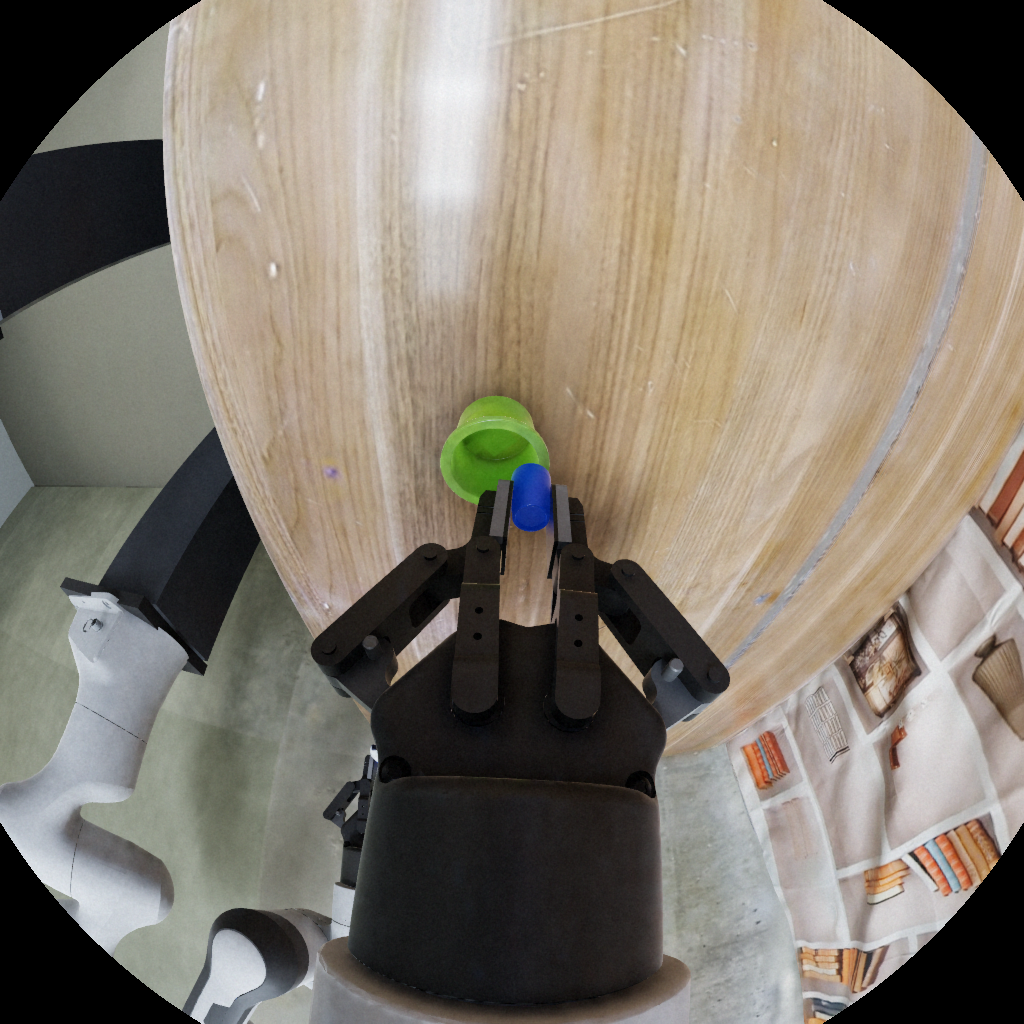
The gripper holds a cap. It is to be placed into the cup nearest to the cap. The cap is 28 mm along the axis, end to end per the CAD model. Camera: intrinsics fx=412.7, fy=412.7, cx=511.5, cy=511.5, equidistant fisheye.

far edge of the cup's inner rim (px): (497, 500)
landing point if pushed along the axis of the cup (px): (530, 474)
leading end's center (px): (531, 478)
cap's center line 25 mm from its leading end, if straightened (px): (534, 515)
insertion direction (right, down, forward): [-0.02, -0.68, 0.73]
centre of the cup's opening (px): (494, 467)
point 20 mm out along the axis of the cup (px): (494, 494)
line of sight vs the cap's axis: 37.0 deg
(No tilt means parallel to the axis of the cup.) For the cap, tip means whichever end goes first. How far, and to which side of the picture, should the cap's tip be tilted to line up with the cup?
3.2° to the left
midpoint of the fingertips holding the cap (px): (530, 508)
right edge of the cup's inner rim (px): (539, 465)
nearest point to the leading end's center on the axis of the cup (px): (494, 471)
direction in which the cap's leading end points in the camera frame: [0.04, -0.66, 0.75]
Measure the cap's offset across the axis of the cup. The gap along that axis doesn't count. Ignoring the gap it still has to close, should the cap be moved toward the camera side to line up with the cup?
Yes
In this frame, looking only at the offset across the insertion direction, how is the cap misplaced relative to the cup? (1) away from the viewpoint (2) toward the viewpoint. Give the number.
1
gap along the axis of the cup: 0.0034 m
